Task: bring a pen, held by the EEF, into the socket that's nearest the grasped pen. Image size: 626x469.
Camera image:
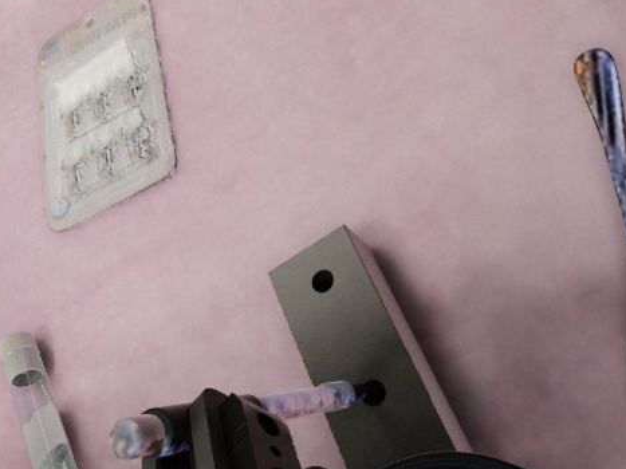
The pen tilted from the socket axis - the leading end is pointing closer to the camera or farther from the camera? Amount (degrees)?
5.6° farther

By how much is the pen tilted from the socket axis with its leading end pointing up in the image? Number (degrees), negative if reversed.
+10.2

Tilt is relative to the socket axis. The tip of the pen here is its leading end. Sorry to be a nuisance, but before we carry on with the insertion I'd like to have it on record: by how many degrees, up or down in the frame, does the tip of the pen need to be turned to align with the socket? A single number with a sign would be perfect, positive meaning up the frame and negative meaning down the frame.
-10.2°

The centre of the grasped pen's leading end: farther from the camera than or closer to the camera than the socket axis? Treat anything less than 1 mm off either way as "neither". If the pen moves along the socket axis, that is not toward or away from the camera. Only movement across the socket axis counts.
farther

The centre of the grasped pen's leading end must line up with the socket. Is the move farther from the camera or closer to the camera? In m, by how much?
0.0046 m closer
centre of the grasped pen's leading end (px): (360, 390)
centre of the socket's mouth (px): (373, 392)
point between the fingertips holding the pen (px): (210, 455)
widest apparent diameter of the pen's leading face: 15 px
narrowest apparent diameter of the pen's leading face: 14 px
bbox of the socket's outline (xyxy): [360, 379, 385, 406]
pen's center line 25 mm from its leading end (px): (337, 395)
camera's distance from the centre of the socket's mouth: 26.5 cm
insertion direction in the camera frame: [0.42, 0.33, 0.85]
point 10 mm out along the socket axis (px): (363, 389)
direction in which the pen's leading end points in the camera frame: [0.39, 0.14, 0.91]
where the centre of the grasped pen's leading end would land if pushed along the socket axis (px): (362, 391)
